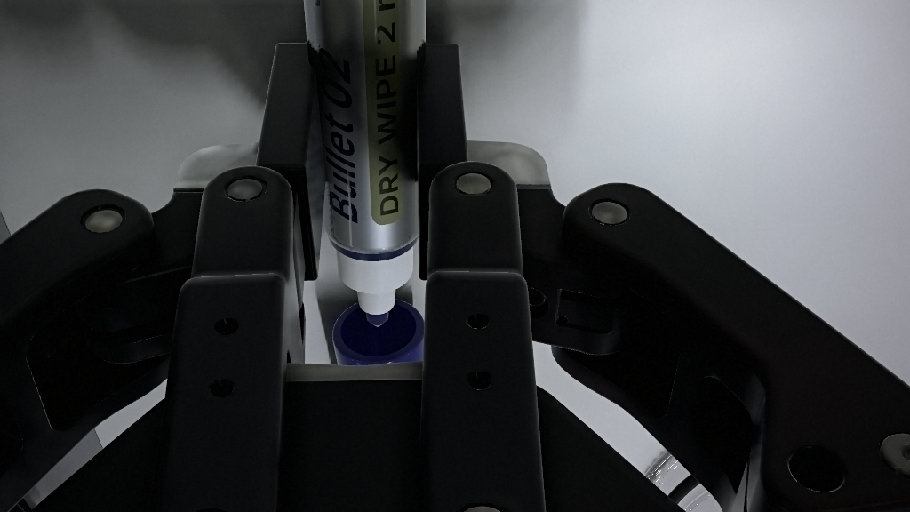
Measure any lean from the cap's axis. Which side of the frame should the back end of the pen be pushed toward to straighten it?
Left
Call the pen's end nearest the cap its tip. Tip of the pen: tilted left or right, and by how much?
Left by 4°
